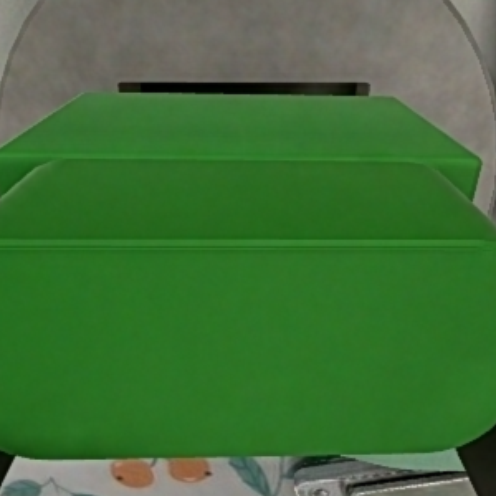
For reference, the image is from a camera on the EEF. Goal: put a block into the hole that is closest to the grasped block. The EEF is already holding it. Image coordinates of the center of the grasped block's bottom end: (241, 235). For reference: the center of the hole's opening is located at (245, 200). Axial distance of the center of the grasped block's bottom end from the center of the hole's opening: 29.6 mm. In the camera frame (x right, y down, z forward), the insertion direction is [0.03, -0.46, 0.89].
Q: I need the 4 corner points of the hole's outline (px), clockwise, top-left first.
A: (117, 81), (370, 82), (349, 296), (146, 293)
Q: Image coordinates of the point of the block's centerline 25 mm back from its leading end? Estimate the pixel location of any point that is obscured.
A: (241, 300)
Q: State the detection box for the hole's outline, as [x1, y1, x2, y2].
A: [117, 81, 370, 296]
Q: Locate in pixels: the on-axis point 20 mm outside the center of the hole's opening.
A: (240, 231)
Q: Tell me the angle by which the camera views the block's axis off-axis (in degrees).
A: 28 deg
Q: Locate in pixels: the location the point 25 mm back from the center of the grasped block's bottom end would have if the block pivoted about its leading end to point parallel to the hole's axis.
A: (231, 298)
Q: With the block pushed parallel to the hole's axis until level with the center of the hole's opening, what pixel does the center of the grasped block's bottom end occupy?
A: (248, 188)
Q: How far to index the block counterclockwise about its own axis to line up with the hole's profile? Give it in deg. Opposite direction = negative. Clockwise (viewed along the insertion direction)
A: 1
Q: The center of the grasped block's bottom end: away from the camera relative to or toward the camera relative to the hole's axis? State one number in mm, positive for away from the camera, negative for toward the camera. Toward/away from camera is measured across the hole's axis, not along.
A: -3.8
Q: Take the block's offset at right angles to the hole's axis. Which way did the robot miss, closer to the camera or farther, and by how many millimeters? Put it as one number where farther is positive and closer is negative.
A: -3.8 mm
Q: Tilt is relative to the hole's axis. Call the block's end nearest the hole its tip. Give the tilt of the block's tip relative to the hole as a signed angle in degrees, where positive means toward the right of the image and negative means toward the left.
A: -4°
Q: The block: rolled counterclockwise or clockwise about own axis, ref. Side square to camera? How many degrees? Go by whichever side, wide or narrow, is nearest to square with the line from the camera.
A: 0 deg
